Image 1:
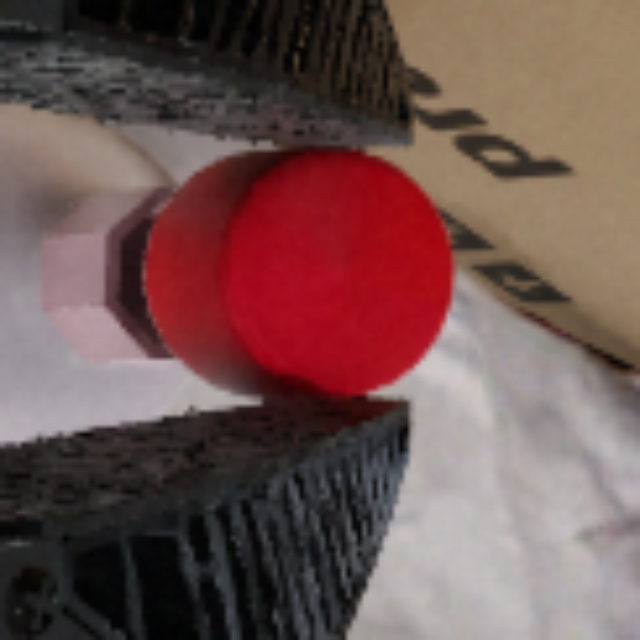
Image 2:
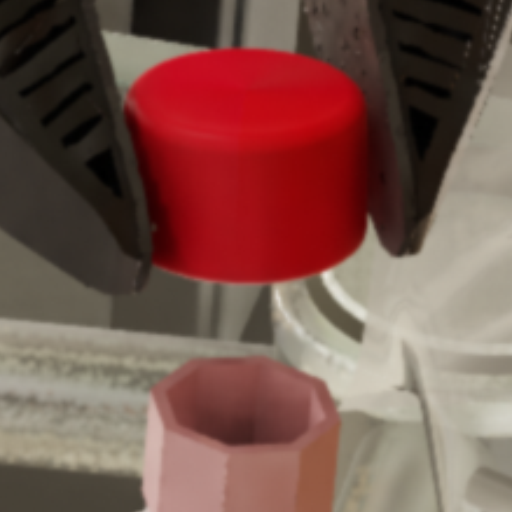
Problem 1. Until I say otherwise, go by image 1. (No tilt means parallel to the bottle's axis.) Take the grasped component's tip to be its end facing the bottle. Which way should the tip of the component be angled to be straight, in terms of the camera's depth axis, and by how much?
Toward the camera, 6°

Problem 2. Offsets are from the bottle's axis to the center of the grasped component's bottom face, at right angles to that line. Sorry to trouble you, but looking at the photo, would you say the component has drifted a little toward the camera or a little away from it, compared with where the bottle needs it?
toward

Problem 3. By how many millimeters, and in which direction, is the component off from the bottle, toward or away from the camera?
3.2 mm toward the camera

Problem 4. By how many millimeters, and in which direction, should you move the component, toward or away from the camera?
3.2 mm away from the camera
